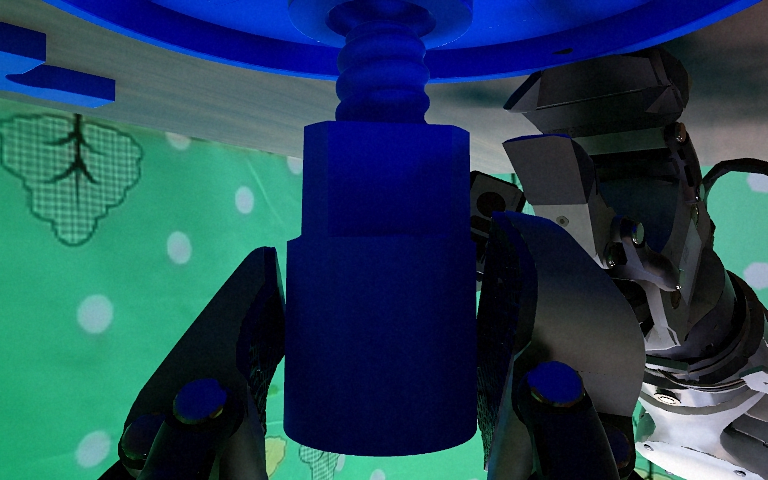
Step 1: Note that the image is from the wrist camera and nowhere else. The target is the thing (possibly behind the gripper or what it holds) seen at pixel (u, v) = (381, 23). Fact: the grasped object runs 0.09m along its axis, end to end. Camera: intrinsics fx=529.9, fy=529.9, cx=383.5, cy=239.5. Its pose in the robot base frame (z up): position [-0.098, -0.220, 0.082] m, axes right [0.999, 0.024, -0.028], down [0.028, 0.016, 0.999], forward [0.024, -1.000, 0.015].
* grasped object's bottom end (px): (382, 36)
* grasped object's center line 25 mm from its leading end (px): (382, 139)
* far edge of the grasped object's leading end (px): (382, 51)
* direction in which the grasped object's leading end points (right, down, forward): [0.01, -1.00, 0.07]
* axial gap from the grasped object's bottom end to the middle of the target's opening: 0.0032 m
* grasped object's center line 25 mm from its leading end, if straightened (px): (379, 141)
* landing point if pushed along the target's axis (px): (383, 22)

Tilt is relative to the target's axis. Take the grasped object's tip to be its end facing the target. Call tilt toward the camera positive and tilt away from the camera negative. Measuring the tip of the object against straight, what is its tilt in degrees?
-5°

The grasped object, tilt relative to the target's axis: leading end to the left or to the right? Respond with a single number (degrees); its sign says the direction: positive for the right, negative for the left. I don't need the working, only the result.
-1

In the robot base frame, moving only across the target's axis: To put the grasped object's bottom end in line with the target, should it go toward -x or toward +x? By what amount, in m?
-x, 0.0004 m

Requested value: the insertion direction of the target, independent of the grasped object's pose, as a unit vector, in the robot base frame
[0.00, 0.00, -1.00]
